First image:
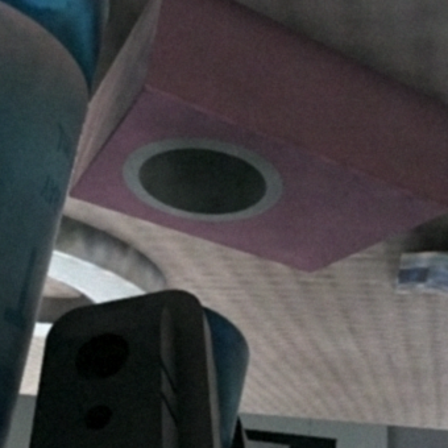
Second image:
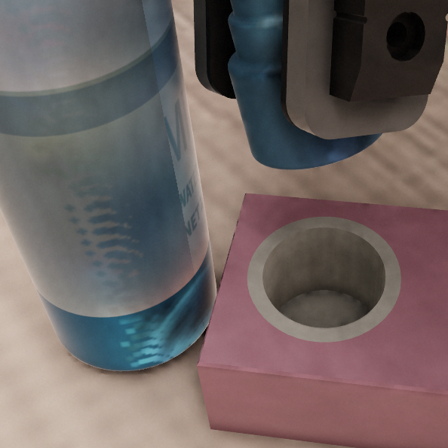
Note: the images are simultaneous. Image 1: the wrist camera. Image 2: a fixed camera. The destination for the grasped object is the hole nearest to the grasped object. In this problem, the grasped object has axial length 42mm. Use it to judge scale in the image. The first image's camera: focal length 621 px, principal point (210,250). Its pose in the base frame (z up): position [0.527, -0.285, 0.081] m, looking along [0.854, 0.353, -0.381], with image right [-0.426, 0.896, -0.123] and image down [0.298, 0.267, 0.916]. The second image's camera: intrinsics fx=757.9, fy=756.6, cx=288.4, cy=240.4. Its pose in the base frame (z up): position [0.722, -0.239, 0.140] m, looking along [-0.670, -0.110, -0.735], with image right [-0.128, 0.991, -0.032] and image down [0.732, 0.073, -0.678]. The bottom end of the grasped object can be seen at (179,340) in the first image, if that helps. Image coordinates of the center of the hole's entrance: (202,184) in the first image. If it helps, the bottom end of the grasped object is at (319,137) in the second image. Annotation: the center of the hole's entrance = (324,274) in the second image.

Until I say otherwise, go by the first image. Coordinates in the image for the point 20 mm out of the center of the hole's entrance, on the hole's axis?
(187,282)

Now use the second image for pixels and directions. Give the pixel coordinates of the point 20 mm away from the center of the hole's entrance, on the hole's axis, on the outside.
(324,203)

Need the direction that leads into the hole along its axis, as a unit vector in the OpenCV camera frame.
[0.03, 0.68, 0.73]

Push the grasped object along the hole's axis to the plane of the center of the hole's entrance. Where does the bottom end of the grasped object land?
(319,259)

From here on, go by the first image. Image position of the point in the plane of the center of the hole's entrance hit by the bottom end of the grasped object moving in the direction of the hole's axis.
(204,174)

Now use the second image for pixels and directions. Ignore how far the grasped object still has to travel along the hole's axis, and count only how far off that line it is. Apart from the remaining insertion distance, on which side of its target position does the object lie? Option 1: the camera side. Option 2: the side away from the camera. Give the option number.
2

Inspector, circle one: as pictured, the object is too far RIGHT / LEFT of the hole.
Left

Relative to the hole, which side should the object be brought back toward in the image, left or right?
Right

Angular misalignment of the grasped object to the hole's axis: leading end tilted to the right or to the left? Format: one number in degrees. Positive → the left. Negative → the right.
-12

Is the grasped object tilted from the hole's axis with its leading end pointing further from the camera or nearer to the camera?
nearer

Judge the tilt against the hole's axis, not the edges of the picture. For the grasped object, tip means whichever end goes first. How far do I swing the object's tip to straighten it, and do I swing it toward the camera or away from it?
17°, away from the camera
